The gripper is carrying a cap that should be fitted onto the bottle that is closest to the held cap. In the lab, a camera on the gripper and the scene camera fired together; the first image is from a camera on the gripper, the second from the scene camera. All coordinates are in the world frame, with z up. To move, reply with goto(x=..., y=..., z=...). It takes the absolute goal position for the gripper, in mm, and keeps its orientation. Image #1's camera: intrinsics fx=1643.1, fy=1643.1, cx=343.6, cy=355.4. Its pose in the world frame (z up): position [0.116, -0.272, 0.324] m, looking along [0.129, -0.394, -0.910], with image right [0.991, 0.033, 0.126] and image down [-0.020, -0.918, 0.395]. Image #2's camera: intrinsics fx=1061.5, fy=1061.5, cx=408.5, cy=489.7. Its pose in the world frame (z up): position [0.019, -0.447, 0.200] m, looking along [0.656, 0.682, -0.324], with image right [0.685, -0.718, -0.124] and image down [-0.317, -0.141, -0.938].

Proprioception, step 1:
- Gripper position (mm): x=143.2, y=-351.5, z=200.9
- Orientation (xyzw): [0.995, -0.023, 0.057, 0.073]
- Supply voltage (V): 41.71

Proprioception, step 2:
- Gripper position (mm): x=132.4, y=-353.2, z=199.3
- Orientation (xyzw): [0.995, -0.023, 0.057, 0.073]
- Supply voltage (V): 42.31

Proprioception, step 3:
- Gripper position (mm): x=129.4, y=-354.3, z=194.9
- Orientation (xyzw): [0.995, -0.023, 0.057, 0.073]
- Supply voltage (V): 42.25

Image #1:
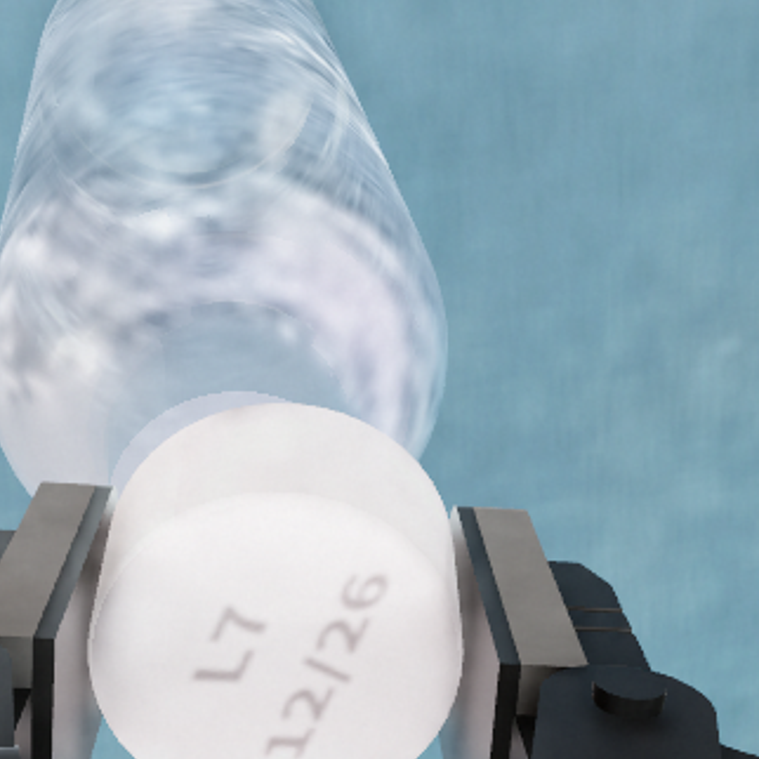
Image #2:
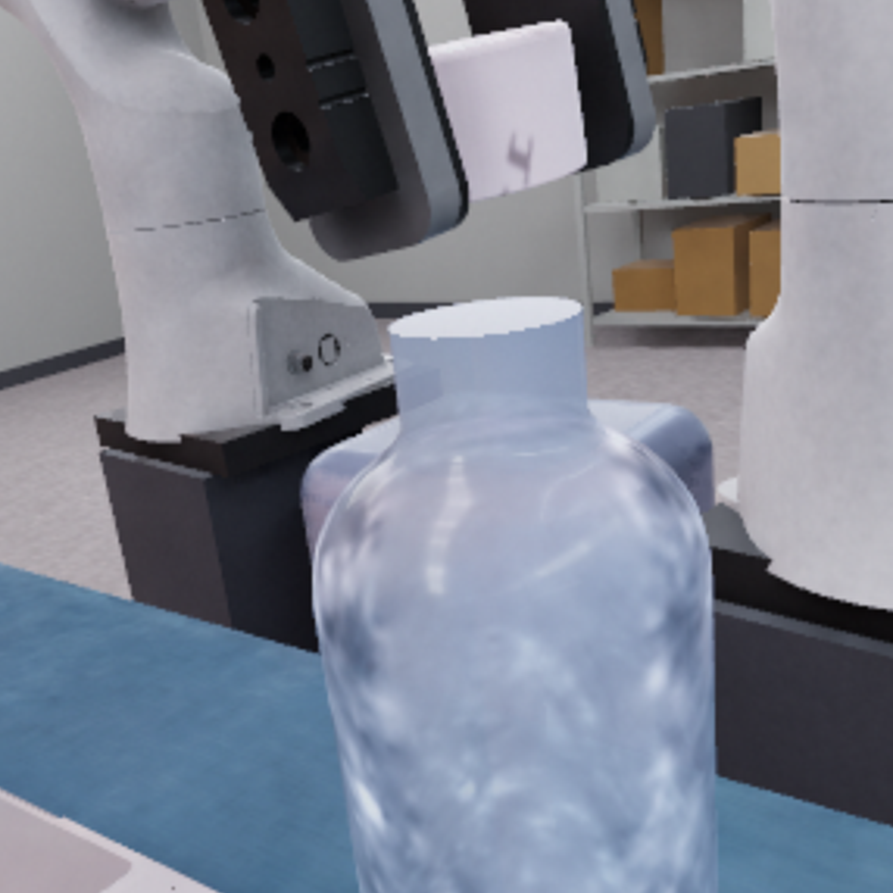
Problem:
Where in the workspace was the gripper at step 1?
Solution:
x=143.2, y=-351.5, z=200.9
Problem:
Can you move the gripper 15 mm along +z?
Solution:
goto(x=129.4, y=-354.3, z=209.9)
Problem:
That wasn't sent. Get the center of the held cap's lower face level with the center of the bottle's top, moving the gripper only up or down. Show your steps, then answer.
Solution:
Now at x=129.4, y=-354.3, z=194.9
Move by x=0.0, y=0.0, z=-17.0
x: 129.4 + 0.0 = 129.4
y: -354.3 + 0.0 = -354.3
z: 194.9 - 17.0 = 177.9
So: goto(x=129.4, y=-354.3, z=177.9)
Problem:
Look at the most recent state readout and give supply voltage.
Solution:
42.25 V
